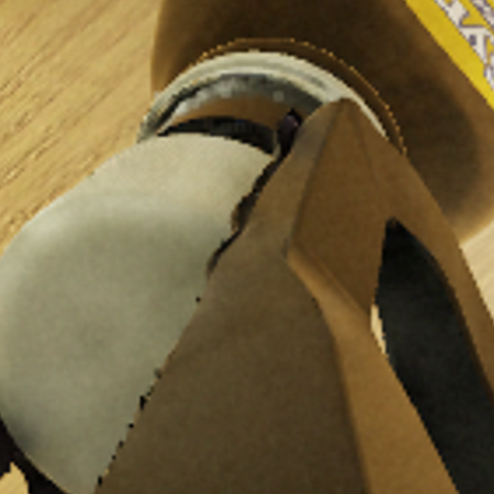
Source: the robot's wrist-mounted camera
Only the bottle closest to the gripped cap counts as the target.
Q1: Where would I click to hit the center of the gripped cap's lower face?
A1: [206, 296]
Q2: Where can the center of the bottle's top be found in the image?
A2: [227, 233]
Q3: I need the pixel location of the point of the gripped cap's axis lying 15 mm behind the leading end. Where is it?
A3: [140, 361]
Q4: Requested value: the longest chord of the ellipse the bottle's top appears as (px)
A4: 245 px
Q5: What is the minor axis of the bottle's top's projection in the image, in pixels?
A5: 214 px
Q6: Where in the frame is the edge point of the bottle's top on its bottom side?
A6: [230, 343]
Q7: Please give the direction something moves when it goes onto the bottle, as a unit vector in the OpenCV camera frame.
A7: [0.23, -0.30, 0.92]
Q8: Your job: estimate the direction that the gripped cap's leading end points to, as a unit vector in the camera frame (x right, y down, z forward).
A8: [0.29, -0.23, 0.93]
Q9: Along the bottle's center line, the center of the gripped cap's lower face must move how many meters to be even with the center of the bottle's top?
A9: 0.0197 m
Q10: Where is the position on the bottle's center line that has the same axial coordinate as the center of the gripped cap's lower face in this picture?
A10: [163, 320]
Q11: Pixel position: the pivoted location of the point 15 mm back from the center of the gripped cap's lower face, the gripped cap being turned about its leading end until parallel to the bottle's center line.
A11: [149, 376]
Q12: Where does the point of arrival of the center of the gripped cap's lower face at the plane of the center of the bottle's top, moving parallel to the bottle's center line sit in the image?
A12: [266, 210]
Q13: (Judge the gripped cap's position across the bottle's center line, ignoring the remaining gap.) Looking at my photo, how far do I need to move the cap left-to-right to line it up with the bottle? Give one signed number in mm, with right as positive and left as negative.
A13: -4.1 mm
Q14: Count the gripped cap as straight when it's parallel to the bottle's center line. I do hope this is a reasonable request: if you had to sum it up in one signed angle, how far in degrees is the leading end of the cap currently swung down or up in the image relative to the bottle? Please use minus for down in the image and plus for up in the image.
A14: -4°
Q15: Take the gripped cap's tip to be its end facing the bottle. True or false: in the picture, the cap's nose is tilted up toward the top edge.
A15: False
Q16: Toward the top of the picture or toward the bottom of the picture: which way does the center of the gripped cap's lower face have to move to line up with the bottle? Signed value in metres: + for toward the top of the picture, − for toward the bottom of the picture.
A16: -0.0028
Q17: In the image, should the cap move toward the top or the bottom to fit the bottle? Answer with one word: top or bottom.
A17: bottom
